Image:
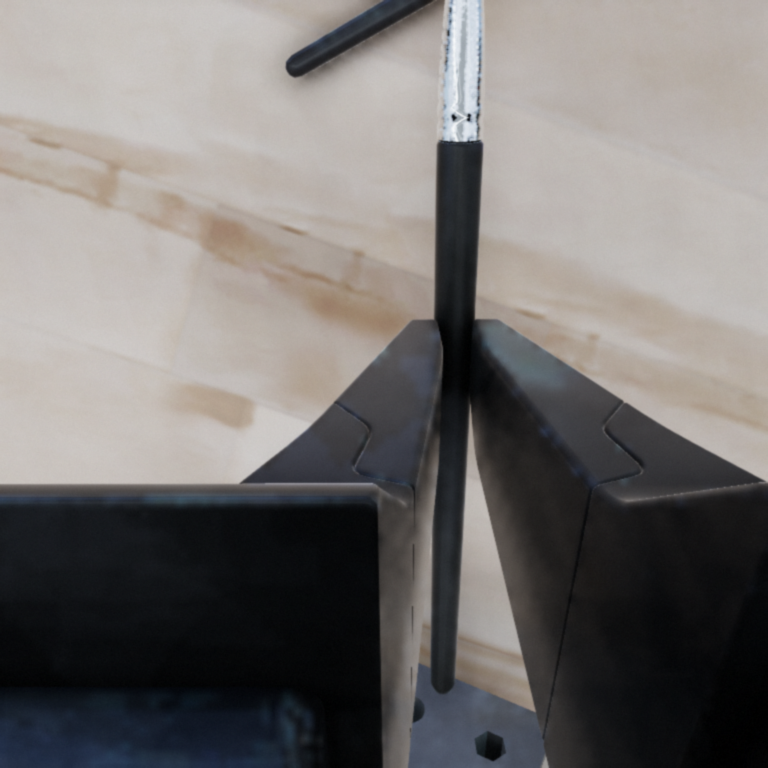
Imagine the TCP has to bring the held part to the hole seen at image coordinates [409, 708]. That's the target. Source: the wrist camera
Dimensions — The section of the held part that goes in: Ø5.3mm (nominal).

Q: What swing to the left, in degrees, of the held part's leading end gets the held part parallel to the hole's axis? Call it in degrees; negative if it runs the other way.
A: 1
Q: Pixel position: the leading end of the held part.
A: (442, 688)
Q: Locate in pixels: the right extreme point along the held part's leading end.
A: (453, 689)
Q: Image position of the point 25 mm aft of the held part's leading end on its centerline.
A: (445, 594)
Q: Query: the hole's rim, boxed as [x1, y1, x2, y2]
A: [393, 695, 424, 722]
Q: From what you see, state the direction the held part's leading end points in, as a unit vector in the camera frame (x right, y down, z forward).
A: [0.02, 0.89, 0.45]
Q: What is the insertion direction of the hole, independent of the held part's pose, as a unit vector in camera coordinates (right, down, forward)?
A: [0.00, 0.89, 0.45]
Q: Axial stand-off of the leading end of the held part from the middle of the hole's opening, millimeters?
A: 6.9 mm
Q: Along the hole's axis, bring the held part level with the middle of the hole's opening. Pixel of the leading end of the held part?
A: (441, 712)
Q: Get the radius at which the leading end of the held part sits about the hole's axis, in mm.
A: 6.7
